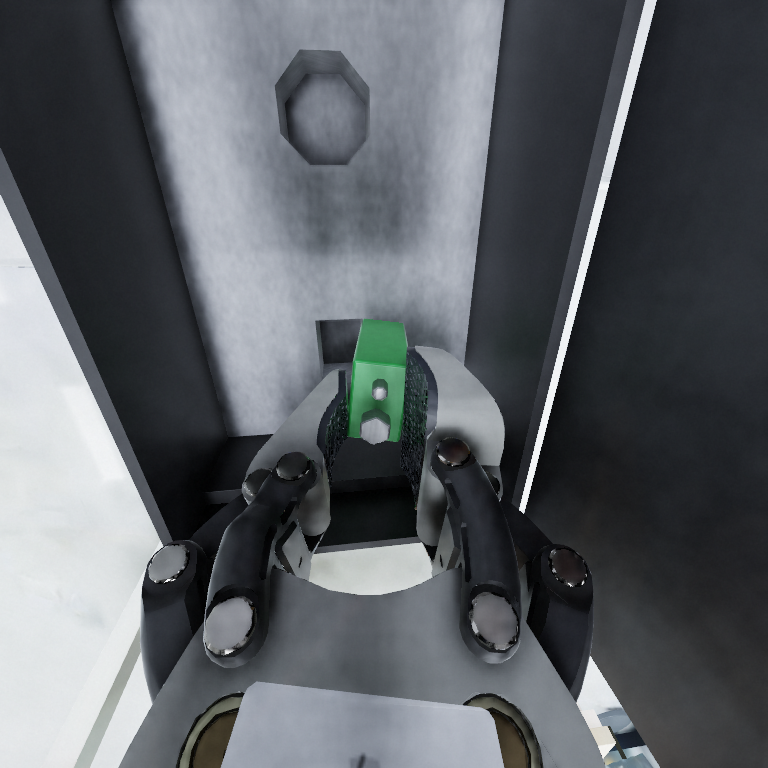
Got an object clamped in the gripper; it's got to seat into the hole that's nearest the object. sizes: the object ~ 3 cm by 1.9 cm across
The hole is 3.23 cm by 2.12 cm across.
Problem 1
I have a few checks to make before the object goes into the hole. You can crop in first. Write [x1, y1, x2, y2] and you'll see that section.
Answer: [270, 270, 460, 460]
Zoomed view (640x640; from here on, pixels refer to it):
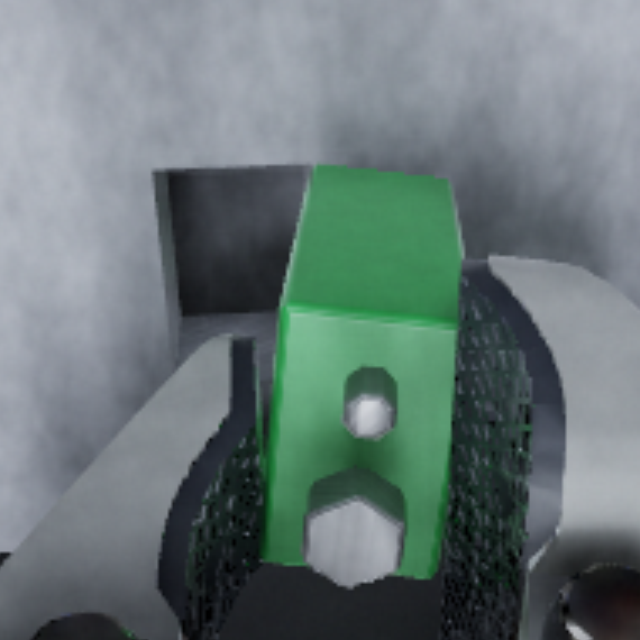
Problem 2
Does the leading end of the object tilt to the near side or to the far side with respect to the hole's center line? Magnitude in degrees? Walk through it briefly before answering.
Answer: If it were straight, the object would be seen about 23° from end-on
It's seen about 21° from end-on
Its tail end leans 23 - 21 = 2° to the near side, so its leading end points to the far side
Answer: 2 deg to the far side
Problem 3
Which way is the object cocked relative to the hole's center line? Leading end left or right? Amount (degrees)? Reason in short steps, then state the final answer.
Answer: Leading end at [370, 274]
50 mm back along its center line: [362, 452]
If it were straight, that would be at [422, 465]
The difference has a component of 57.6 px left
At about 10.04 px/mm, that's 57.6 / 10.04 = 5.7 mm
Its tail end leans asin(5.7 / 50) = 7° that way, so its leading end points right
Answer: 7 deg right
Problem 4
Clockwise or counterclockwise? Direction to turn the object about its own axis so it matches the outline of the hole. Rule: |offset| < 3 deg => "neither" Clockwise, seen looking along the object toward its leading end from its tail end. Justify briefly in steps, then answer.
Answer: Across its leading end, its midline runs from [301, 266] to [438, 282]
Matched to the hole, that would run from [301, 275] to [439, 274]
So it's rolled about 7° clockwise
Answer: Counterclockwise
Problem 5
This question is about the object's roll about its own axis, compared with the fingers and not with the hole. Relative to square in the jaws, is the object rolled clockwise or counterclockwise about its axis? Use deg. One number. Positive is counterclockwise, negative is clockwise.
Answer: -7
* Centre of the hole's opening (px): [240, 279]
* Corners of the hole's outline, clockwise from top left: [150, 169], [312, 162], [320, 377], [173, 386]
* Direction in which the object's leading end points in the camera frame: [0.00, -0.44, 0.90]
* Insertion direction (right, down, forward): [-0.11, -0.47, 0.88]
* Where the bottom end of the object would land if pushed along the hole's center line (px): [367, 266]
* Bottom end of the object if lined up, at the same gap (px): [240, 287]
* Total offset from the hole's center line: 17.8 mm
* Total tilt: 7 deg
